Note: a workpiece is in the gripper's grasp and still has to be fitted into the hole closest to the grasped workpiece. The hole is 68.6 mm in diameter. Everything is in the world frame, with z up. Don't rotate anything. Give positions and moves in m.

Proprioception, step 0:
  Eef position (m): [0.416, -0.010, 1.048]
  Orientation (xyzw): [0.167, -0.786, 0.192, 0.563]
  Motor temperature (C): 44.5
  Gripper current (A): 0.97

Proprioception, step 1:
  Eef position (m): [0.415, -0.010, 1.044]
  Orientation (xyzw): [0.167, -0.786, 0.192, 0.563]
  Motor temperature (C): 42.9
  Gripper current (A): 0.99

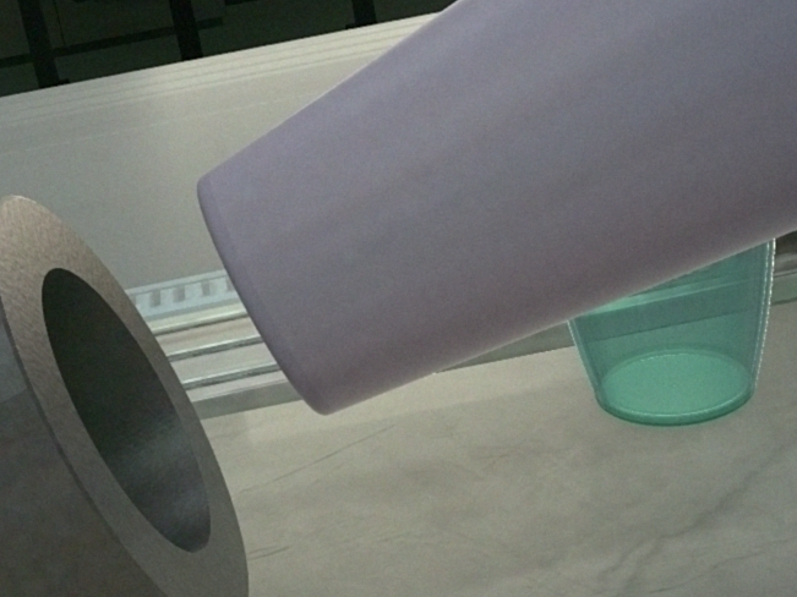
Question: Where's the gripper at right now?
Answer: [0.415, -0.010, 1.044]

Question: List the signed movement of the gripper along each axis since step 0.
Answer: [-0.001, 0.000, -0.004]

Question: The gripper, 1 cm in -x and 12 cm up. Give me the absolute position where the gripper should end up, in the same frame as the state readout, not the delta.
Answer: [0.405, -0.010, 1.164]
